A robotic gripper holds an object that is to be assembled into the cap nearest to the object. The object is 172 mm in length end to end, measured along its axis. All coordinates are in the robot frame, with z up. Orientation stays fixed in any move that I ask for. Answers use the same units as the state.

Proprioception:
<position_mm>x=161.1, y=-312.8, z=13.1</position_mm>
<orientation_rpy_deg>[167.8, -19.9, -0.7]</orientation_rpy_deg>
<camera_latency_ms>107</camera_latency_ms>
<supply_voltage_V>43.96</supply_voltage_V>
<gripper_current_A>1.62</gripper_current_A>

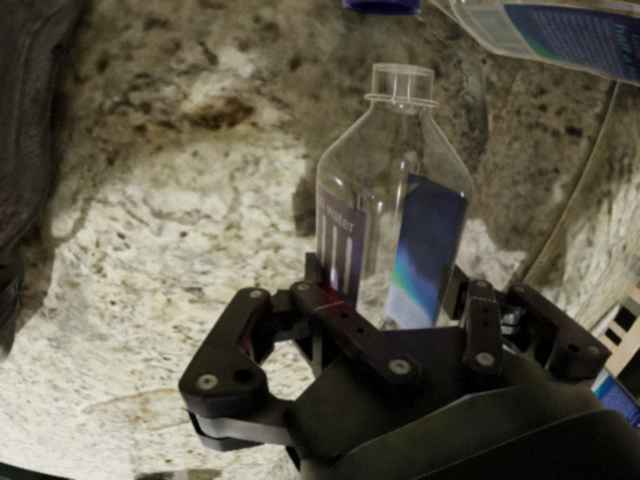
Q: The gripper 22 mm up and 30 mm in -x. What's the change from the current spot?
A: x=-30.0, y=0.0, z=22.0
